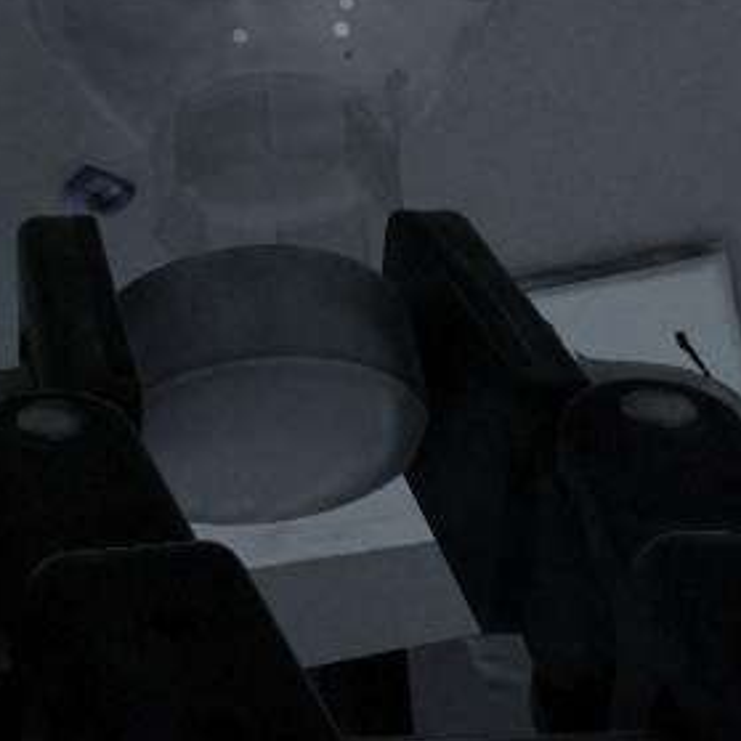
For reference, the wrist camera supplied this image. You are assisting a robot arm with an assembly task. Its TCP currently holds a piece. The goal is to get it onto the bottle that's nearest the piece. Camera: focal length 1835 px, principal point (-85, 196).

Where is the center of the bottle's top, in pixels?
(275, 224)
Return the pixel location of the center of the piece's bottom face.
(243, 335)
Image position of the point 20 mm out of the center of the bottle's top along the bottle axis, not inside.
(283, 399)
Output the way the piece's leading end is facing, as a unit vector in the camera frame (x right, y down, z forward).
[-0.02, -0.79, 0.61]
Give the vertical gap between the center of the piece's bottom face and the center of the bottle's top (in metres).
0.0156 m
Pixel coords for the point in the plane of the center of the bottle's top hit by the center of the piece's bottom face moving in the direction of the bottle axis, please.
(239, 199)
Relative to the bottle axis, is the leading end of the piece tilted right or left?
left
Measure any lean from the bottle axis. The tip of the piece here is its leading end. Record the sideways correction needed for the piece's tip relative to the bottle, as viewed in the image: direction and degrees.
Right, 6°
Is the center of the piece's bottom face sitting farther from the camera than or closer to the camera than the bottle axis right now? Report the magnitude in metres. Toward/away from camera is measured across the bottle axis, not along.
closer, 0.0042 m
